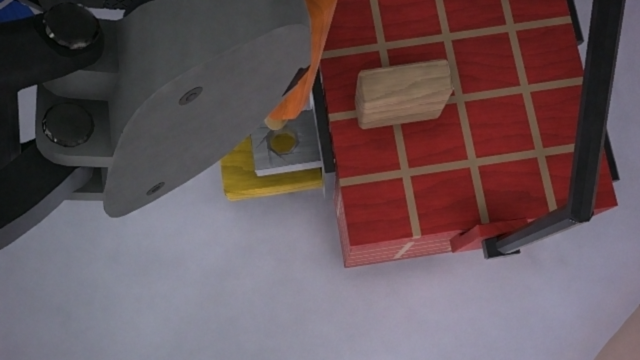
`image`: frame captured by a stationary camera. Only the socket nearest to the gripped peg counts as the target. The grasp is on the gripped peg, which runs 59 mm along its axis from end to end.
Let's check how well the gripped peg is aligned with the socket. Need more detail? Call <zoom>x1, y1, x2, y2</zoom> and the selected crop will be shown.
<zoom>240, 80, 340, 180</zoom>
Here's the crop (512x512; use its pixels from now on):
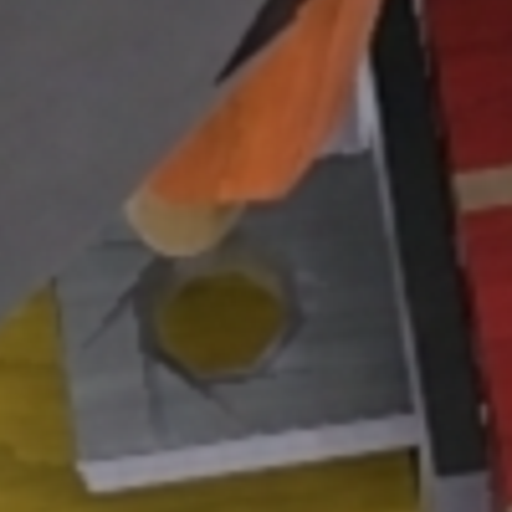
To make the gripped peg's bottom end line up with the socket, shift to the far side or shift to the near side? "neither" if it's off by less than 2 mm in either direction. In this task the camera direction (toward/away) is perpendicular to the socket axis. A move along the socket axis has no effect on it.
neither
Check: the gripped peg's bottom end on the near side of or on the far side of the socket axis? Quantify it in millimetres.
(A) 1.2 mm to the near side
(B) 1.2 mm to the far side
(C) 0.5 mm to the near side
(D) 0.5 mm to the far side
B
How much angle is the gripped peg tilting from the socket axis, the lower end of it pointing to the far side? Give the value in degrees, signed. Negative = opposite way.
-7
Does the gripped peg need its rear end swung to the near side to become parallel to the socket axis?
Yes
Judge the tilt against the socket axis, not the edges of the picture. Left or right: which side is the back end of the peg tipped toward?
Right
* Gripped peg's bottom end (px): [175, 231]
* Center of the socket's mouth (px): [216, 305]
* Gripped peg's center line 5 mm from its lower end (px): [184, 187]
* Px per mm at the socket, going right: 17.8
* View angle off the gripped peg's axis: 27°
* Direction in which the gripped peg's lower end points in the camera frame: [-0.16, 0.37, 0.91]
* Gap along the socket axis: 11.2 mm
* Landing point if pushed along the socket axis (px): [189, 290]
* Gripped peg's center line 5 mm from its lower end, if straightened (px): [168, 202]
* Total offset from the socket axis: 1.8 mm
